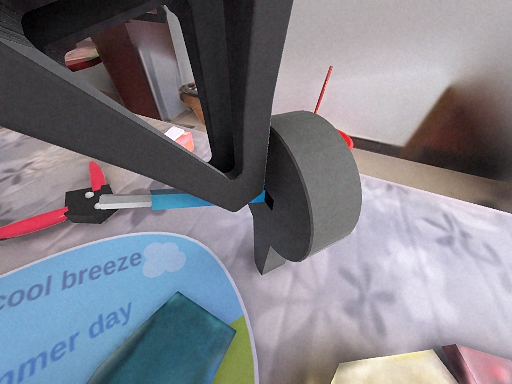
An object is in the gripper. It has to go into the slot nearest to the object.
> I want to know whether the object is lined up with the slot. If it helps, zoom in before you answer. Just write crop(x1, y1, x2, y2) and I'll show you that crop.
crop(160, 80, 370, 290)
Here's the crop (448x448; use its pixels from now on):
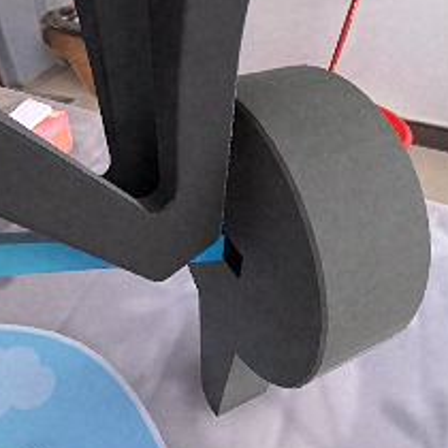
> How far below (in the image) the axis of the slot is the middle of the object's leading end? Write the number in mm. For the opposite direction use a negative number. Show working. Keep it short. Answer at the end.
Leading end at [205, 238], slot at [221, 243]
Gap along the axis ≈ 3.3 mm
Pushed straight in, it lands at [219, 234]
Its miss has a component of 9.1 px toward the top of the picture
Scale that way ≈ 4.84 px/mm
Offset = 9.1 / 4.84 = 1.9 mm
=> -1.9
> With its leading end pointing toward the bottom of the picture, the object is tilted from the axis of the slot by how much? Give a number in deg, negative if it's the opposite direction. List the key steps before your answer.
Leading end at [205, 238]
30 mm back along its center line: [48, 249]
If it were straight, that would be at [54, 289]
The difference has a component of 38.1 px toward the top of the picture
At about 5.86 px/mm, that's 38.1 / 5.86 = 6.5 mm
Its back end leans asin(6.5 / 30) = 13° that way, so its leading end points toward the bottom of the picture
=> +13
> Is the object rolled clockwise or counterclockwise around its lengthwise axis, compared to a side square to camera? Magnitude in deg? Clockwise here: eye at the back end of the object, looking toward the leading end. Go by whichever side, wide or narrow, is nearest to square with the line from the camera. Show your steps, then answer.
Across its leading end, its midline runs from [204, 250] to [206, 227]
Square to the camera, that would run from [206, 250] to [204, 226]
So it's rolled about 17° clockwise
=> clockwise, 17°
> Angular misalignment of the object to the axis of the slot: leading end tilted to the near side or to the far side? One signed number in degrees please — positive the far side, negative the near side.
+12
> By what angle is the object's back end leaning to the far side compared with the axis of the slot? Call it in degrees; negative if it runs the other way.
-12
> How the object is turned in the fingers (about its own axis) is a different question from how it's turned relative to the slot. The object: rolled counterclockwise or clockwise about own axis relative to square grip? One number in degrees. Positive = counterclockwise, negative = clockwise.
+12
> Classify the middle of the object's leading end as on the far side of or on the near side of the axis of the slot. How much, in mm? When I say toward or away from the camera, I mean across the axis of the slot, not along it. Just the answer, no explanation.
near side, 0.6 mm
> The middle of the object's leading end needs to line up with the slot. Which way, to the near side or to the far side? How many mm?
far side, 0.6 mm
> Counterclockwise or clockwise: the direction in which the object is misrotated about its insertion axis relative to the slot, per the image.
counterclockwise
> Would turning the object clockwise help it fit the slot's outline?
Yes.
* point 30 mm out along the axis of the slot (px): [76, 293]
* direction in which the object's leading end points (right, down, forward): [0.86, -0.06, 0.50]
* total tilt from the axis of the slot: 17°
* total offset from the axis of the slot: 2.0 mm
